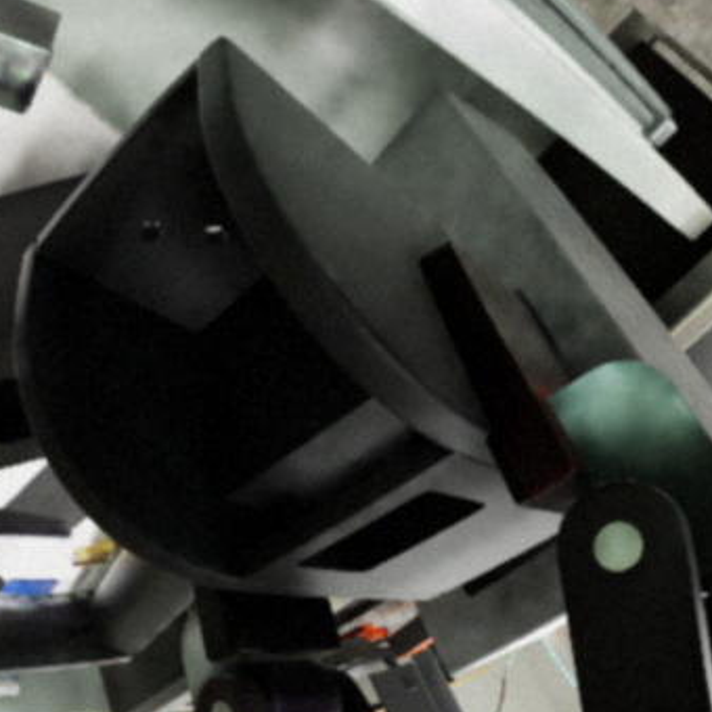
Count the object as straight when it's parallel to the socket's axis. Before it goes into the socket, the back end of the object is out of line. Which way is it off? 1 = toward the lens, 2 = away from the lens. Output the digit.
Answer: 1
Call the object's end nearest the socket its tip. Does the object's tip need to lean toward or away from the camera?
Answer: It needs to lean toward the camera.
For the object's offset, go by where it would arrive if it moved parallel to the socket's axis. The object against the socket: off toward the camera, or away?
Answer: toward the camera
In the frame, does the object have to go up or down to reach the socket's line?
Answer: It has to go up in the frame.
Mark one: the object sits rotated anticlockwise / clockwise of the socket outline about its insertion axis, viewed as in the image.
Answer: clockwise
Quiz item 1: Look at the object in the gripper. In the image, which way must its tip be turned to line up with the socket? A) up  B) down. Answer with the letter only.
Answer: A
